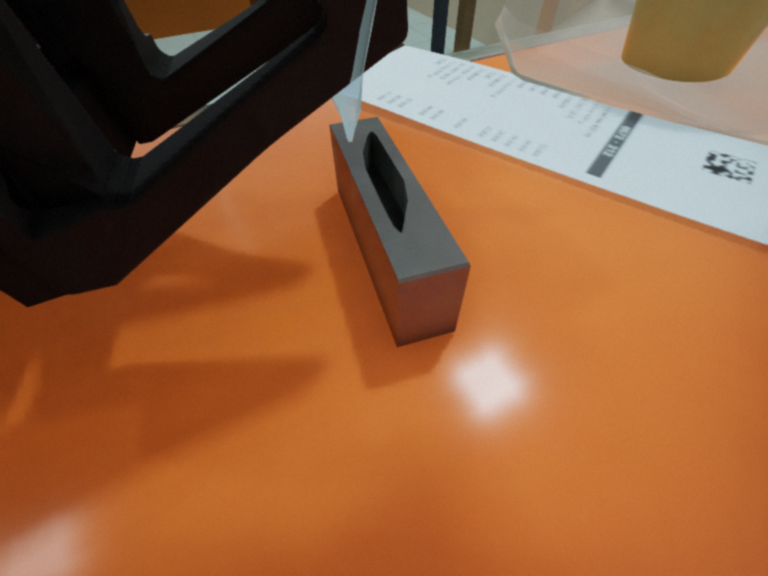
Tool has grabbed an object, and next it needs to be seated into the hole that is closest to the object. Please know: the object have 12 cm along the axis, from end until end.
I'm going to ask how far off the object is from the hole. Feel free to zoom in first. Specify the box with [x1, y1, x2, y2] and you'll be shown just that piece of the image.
[170, 40, 470, 340]
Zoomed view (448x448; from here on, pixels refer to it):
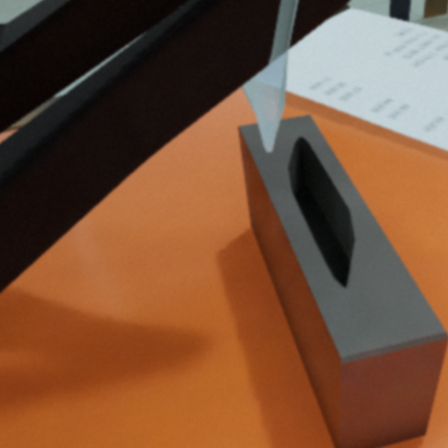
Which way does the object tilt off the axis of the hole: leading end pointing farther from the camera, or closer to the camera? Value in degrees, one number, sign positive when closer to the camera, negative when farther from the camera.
1
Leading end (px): (249, 83)
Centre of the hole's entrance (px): (320, 200)
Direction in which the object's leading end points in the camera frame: [-0.20, 0.65, 0.73]
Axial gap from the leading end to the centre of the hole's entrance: 22 mm
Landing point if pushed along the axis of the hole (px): (262, 200)
